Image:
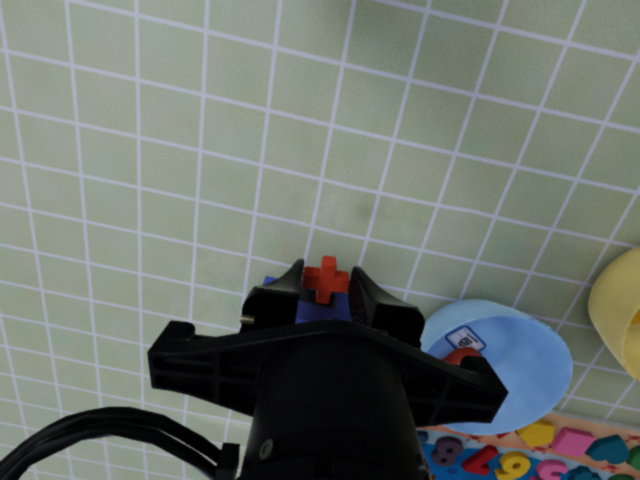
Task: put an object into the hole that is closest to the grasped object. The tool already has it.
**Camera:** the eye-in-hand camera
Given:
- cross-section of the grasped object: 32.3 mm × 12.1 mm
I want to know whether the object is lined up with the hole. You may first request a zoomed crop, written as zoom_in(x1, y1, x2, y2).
zoom_in(280, 250, 400, 370)
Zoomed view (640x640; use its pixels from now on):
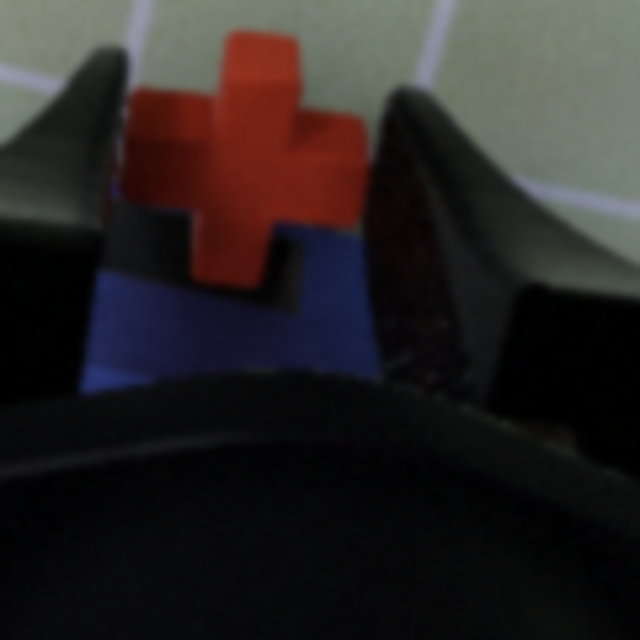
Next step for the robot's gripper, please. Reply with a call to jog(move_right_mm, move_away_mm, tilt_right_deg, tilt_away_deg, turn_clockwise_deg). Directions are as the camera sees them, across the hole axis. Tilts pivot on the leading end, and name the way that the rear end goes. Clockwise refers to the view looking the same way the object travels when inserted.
jog(-6.8, 3.7, 5, -9, 4)
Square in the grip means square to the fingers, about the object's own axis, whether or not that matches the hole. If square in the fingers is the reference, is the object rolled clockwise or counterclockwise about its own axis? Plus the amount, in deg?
Clockwise, 1 deg
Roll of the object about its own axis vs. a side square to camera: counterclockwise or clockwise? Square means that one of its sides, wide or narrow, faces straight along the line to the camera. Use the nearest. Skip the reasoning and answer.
Counterclockwise
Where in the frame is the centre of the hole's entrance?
[177, 249]
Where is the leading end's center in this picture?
[225, 260]
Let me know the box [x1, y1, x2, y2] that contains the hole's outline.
[53, 190, 294, 310]
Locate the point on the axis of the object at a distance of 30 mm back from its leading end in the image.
[261, 74]
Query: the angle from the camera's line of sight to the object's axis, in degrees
53 deg
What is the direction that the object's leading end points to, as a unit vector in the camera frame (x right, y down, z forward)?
[-0.15, 0.89, 0.44]
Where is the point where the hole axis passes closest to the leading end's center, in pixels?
[183, 226]
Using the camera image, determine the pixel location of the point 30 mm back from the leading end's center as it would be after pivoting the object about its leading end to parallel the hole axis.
[275, 100]
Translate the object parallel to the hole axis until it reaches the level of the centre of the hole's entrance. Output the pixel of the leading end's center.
[218, 282]
